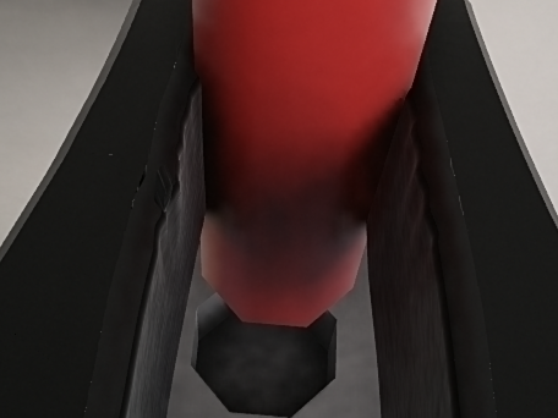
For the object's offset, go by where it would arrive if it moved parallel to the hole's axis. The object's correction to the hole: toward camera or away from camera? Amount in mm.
Toward camera, 3.0 mm.
